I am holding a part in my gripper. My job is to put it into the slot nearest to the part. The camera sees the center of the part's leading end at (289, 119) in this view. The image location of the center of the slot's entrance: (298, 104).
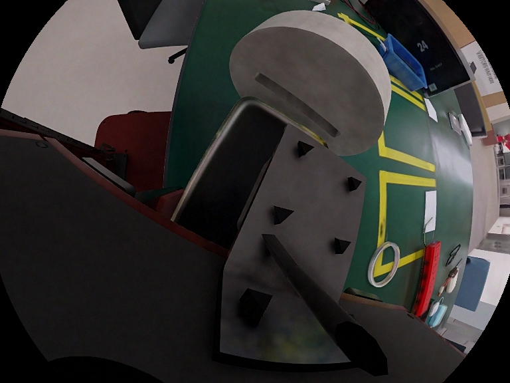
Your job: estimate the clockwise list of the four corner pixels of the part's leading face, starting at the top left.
(251, 93), (328, 141), (321, 144), (248, 100)
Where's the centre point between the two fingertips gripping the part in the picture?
(231, 232)
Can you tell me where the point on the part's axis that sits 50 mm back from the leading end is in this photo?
(262, 173)
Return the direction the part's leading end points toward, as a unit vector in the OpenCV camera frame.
[0.45, -0.89, 0.13]
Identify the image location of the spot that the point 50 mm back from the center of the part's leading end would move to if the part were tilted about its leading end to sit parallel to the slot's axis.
(256, 170)
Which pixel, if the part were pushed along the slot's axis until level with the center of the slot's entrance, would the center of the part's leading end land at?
(298, 106)
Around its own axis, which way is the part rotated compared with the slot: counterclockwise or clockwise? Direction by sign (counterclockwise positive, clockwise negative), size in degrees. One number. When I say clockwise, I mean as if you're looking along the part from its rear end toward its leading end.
0
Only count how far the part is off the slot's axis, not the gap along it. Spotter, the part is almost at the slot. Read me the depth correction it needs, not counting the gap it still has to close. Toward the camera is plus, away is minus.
+2.3 mm
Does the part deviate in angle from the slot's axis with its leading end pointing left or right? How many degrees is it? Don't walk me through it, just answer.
left, 5°
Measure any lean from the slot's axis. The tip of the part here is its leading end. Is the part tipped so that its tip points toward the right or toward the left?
Its tip points toward the left.
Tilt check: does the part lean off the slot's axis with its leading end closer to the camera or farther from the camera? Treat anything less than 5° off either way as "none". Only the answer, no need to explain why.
none
